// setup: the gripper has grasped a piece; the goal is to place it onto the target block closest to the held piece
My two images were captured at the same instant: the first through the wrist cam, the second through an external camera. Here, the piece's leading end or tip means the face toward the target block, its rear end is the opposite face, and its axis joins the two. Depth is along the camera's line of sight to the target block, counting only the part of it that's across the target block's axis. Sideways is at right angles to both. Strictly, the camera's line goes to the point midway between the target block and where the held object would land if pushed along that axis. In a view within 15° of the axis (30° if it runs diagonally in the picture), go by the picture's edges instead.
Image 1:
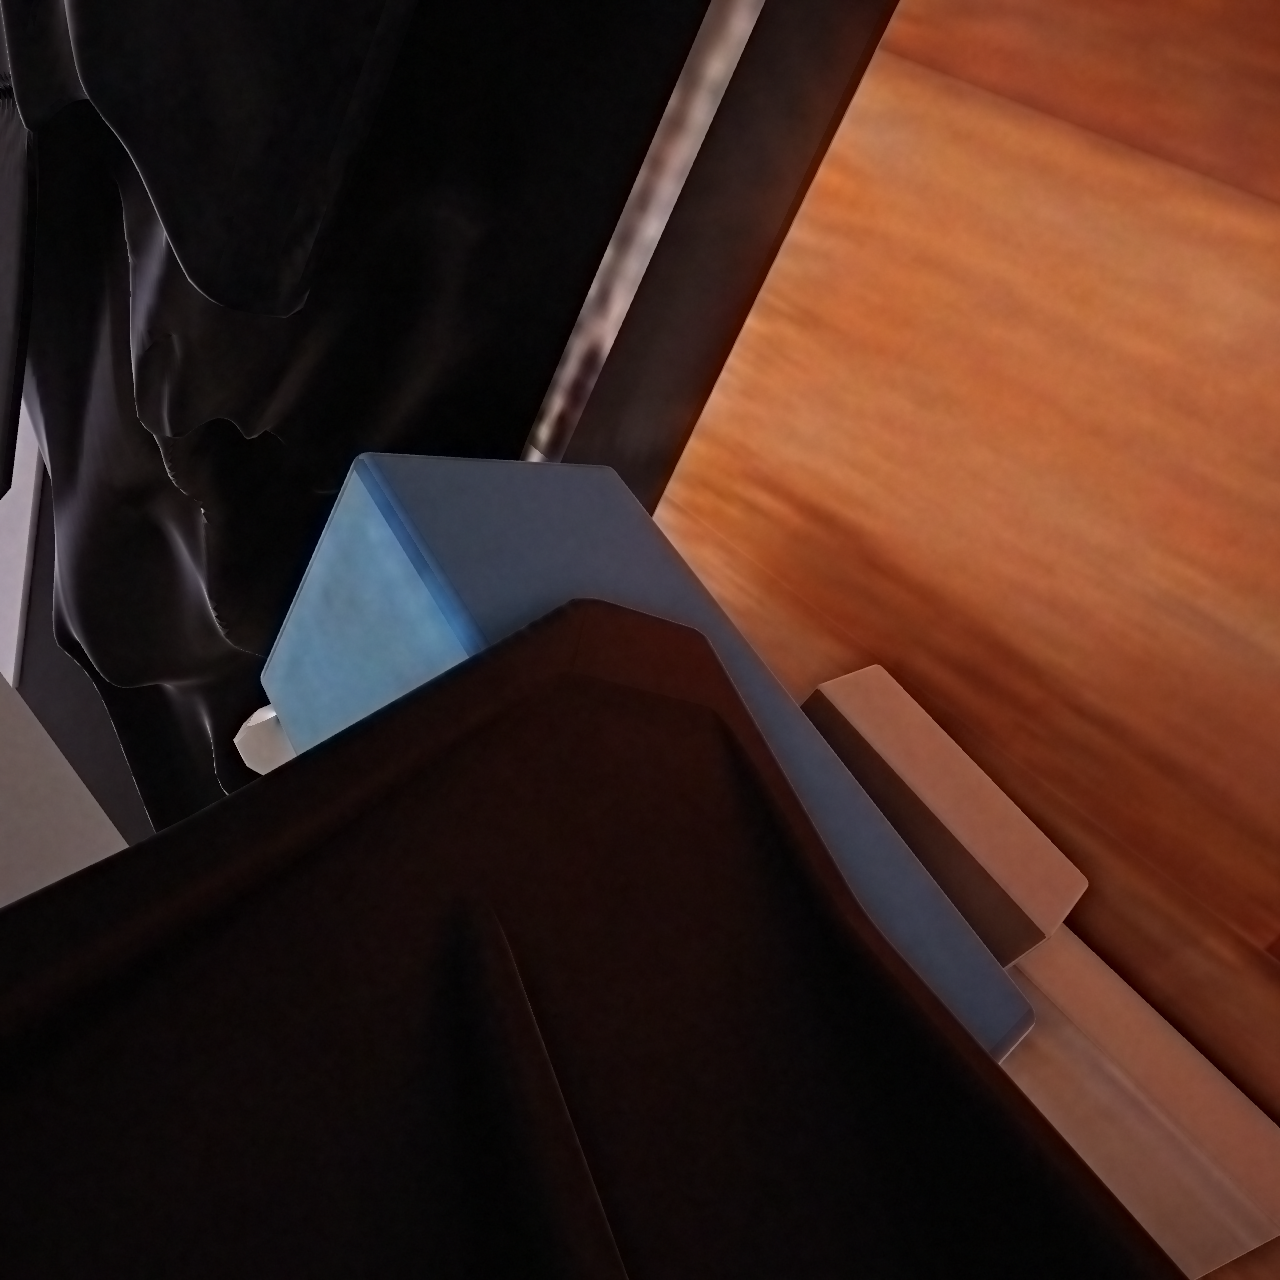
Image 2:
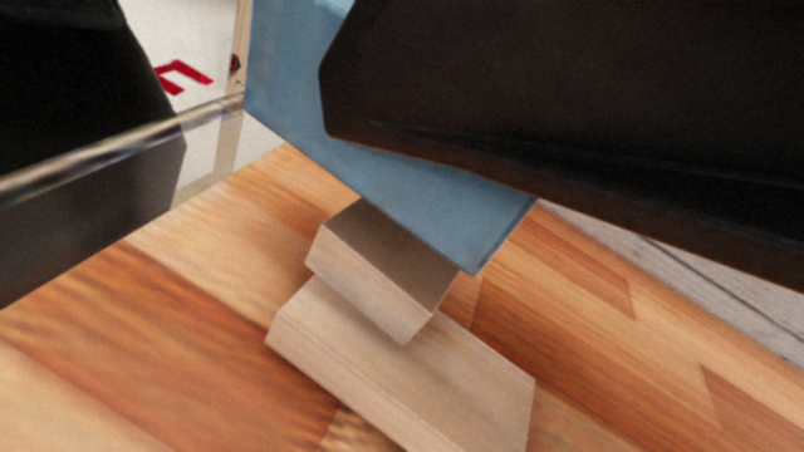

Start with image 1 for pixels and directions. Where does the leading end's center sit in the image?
(708, 788)
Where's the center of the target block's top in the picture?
(827, 892)
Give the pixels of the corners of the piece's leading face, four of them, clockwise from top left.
(612, 460), (1049, 1016), (814, 1151), (495, 646)
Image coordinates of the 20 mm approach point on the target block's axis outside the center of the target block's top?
(713, 977)
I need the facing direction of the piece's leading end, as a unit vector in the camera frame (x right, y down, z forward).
[0.68, -0.09, 0.73]
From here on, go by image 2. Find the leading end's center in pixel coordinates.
(384, 167)
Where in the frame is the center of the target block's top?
(408, 235)
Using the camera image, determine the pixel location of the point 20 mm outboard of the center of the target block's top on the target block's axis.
(451, 170)
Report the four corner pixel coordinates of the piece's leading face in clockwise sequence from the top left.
(240, 110), (325, 91), (514, 218), (472, 282)
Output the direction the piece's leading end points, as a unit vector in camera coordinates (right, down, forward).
[-0.35, 0.69, 0.63]
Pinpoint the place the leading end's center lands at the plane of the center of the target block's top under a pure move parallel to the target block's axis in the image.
(370, 194)
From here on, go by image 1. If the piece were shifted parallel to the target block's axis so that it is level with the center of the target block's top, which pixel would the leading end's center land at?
(756, 766)
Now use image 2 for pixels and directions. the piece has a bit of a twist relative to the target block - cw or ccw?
cw
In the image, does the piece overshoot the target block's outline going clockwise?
Yes.
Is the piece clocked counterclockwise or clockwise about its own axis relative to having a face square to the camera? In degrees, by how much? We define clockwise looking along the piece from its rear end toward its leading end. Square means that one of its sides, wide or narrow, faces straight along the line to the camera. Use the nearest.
22° clockwise
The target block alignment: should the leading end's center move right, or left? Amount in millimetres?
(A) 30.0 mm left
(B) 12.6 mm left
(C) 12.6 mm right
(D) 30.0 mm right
C
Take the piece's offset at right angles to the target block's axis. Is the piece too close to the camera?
No.
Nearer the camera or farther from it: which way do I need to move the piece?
Nearer the camera.
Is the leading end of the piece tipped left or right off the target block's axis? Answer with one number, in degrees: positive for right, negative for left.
4
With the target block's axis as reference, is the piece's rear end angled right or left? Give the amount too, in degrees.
4° left
